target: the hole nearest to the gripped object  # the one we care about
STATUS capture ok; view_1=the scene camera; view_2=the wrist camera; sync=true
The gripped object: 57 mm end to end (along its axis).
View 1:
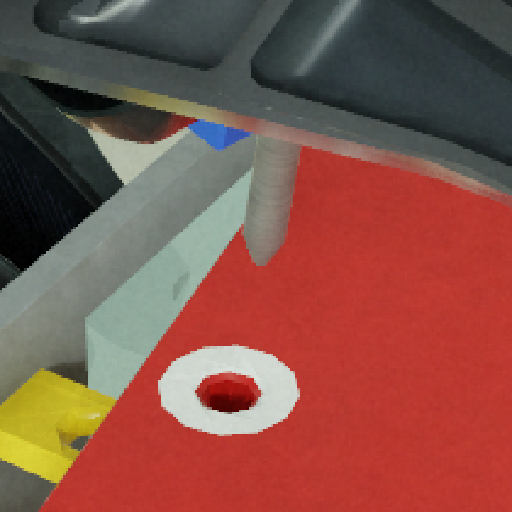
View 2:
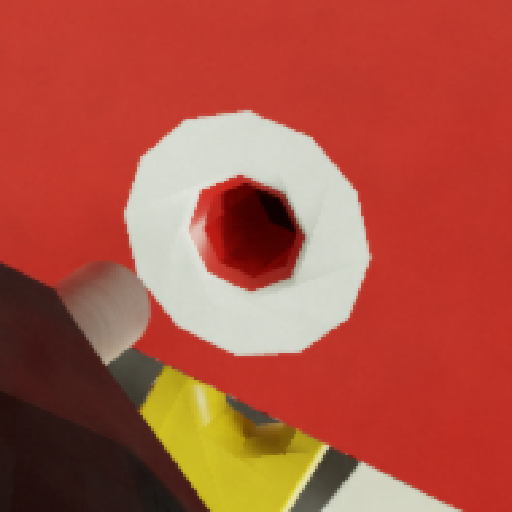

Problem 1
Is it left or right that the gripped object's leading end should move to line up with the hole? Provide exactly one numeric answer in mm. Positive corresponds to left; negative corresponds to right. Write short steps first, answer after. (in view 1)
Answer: Leading end at [259, 261], hole at [228, 389]
Gap along the axis ≈ 24.5 mm
Pushed straight in, it lands at [255, 398]
Its miss has a component of 27.3 px right
Scale that way ≈ 6.9 px/mm
Offset = 27.3 / 6.9 = 4.0 mm
So: +4.0
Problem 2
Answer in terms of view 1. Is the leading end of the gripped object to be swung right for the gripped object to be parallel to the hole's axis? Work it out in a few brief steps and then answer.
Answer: Leading end at [259, 261]
20 mm back along its center line: [277, 151]
If it were straight, that would be at [263, 140]
The difference has a component of 14.6 px right
At about 7.57 px/mm, that's 14.6 / 7.57 = 1.9 mm
Its back end leans asin(1.9 / 20) = 5° that way, so its leading end points left
So: yes
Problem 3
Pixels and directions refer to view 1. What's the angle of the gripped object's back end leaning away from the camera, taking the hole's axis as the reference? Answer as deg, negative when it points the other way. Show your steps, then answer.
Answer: If it were straight, the gripped object would be seen about 54° from end-on
It's seen about 48° from end-on
Its back end leans 54 - 48 = 6° towards the camera, so its leading end points away from the camera
So: -6
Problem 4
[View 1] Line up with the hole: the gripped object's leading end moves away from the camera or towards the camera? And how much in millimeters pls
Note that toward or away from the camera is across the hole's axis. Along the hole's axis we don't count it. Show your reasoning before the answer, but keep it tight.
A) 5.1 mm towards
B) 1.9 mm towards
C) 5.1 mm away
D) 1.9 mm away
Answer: View 1: leading end at [259, 261], hole at [228, 389]
View 2: leading end at [131, 287], hole at [242, 235]
Let g be the gap along the axis, d the offset away from view 1's camera, and s the offset to the right in view 1
s ≈ 4.0 mm
In view 1 it looks 17.7 mm out along the axis: 0.77 g + 0.64 d - 0.01 s = 17.7
In view 2 it looks -1.9 mm across the axis (down is positive): -0.63 d - 0.78 s = -1.9
Solving: g = 24.6 mm, d = -1.9 mm
So: D
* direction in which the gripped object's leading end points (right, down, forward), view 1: [-0.10, 0.72, 0.68]
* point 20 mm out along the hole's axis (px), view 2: [137, 318]
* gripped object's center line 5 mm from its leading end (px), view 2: [106, 305]
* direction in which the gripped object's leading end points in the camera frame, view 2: [0.46, -0.16, 0.87]
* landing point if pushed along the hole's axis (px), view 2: [262, 189]
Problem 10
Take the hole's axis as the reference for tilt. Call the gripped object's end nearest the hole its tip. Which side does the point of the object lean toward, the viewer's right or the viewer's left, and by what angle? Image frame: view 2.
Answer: The viewer's left, 6°
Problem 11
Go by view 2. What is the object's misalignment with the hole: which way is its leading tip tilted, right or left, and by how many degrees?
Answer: Left, 6 degrees
